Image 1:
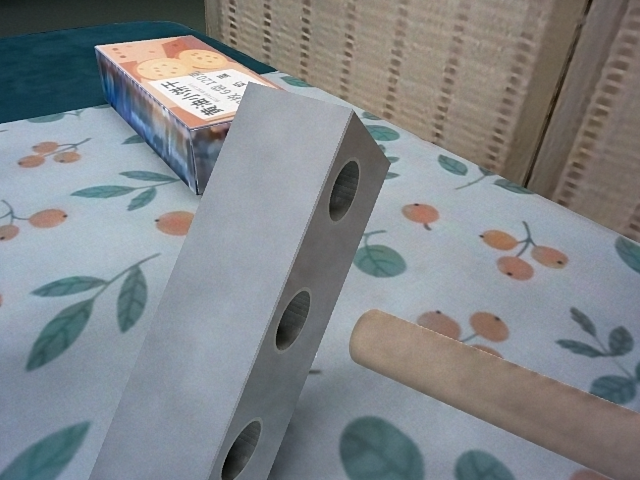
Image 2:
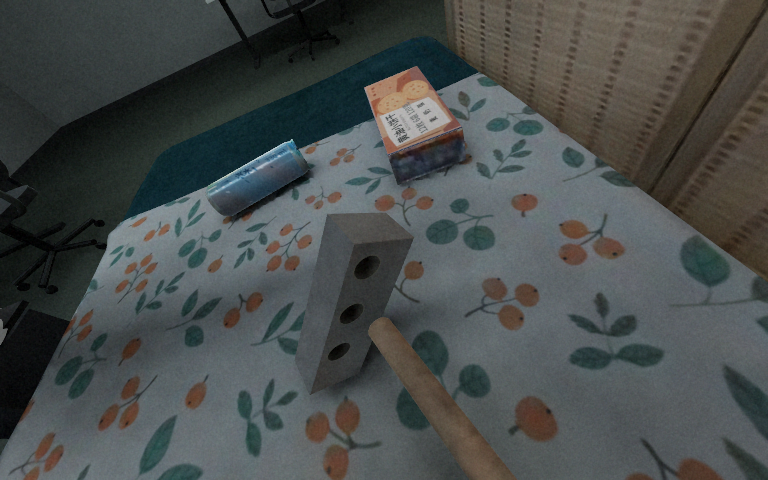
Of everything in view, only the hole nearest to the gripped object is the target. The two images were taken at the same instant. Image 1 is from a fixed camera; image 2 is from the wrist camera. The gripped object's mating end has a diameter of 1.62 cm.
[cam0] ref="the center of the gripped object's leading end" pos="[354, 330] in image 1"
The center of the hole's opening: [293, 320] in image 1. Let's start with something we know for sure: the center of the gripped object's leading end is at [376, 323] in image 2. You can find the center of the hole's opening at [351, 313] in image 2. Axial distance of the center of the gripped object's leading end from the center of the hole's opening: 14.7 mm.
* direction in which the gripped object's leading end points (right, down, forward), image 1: [-0.87, -0.31, 0.38]
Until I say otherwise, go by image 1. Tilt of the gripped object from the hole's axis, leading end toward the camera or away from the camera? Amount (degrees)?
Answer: away, 0.7°
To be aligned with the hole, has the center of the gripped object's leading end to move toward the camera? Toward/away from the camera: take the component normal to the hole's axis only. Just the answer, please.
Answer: yes
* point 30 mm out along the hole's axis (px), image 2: [376, 349]
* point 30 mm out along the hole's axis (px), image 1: [393, 366]
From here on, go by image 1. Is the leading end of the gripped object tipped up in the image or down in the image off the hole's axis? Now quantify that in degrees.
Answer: down, 1.1°
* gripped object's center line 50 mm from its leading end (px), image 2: [427, 391]
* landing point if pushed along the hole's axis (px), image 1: [309, 310]
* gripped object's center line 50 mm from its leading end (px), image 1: [537, 408]
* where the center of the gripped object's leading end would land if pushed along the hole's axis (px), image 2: [364, 307]
